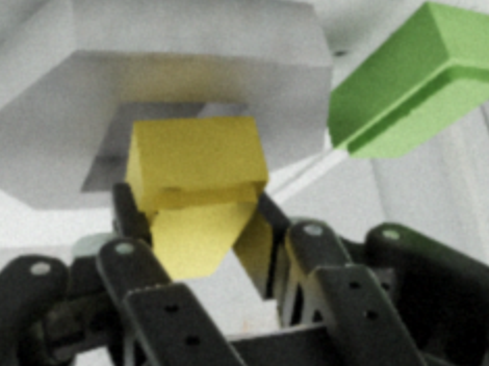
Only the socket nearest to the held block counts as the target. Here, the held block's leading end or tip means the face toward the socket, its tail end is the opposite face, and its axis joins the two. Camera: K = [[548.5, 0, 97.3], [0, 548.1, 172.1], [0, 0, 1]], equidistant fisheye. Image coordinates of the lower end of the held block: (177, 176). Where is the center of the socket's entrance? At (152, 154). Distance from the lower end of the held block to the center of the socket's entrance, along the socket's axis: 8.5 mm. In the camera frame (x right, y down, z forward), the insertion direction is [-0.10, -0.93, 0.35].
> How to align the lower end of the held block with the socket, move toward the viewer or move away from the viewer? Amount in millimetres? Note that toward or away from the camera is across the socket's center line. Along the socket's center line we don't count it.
0.1 mm away

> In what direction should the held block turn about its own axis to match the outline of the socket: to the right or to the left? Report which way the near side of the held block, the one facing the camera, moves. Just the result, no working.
right

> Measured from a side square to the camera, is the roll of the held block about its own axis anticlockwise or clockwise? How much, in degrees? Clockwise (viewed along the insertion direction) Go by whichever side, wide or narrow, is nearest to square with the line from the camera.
13.2° clockwise

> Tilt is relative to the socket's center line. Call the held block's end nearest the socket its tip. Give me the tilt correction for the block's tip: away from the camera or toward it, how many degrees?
Toward the camera, 7.7°

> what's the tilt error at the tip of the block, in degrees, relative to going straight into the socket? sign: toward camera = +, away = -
-7.7°

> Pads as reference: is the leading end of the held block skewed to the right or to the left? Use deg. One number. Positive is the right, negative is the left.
-0.4
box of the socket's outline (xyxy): [79, 101, 250, 192]
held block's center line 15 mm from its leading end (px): (184, 221)
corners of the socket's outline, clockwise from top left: (119, 101), (250, 103), (174, 189), (79, 192)
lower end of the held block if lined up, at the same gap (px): (156, 180)
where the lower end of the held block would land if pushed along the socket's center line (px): (173, 151)
